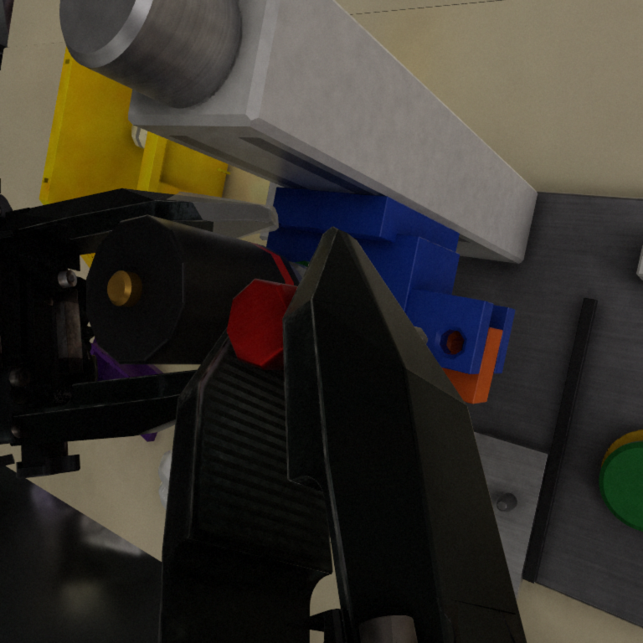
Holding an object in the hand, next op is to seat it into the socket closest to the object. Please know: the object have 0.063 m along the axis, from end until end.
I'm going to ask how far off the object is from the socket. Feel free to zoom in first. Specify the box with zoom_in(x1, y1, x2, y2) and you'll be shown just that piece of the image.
zoom_in(390, 310, 500, 420)
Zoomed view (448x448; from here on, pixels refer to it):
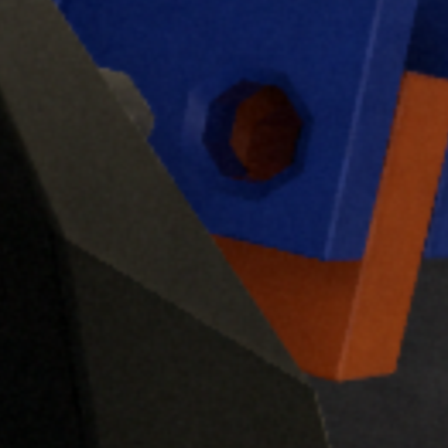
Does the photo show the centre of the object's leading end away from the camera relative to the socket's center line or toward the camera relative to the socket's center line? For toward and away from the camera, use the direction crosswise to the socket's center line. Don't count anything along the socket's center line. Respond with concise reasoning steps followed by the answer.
Leading end at [136, 121], socket at [246, 131]
Gap along the axis ≈ 29.1 mm
Pushed straight in, it lands at [302, 136]
Its miss has a component of 56.6 px toward the camera
Scale that way ≈ 13.12 px/mm
Offset = 56.6 / 13.12 = 4.3 mm
Answer: toward
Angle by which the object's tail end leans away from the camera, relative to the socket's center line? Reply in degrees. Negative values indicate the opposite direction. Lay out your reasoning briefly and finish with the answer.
If it were straight, the object would be seen about 24° from end-on
It's seen about 27° from end-on
Its tail end leans 27 - 24 = 3° away from the camera, so its leading end points toward the camera
Answer: +3
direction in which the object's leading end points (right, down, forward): [0.60, 0.07, 0.80]
